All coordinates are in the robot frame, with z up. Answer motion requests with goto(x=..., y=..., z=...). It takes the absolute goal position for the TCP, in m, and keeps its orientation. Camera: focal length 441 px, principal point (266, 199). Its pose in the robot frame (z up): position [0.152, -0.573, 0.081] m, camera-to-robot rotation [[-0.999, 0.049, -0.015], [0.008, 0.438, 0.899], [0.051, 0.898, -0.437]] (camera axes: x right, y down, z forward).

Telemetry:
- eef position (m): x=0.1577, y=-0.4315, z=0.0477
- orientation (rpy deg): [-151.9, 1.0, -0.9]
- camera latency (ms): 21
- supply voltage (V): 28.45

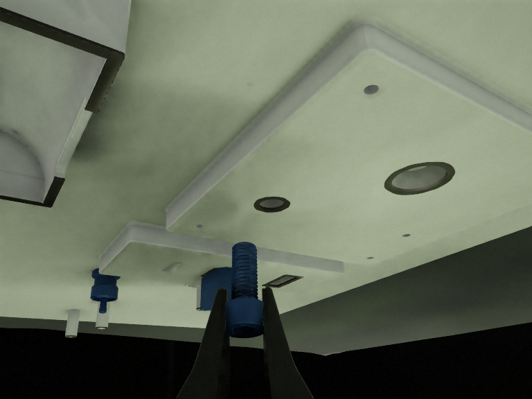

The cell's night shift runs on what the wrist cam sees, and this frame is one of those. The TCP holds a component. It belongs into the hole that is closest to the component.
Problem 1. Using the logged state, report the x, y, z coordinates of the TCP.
x=0.1577, y=-0.4315, z=0.0477
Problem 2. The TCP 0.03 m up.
goto(x=0.1577, y=-0.4315, z=0.0777)
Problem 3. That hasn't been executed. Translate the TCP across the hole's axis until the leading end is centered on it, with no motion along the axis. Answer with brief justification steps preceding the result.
Now at x=0.1577, y=-0.4315, z=0.0477
Move by x=-0.0100, y=-0.0004, z=0.0000
x: 0.1577 - 0.0100 = 0.1477
y: -0.4315 - 0.0004 = -0.4319
z: 0.0477 + 0.0000 = 0.0477
=> goto(x=0.1477, y=-0.4319, z=0.0477)
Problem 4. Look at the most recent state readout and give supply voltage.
28.45 V
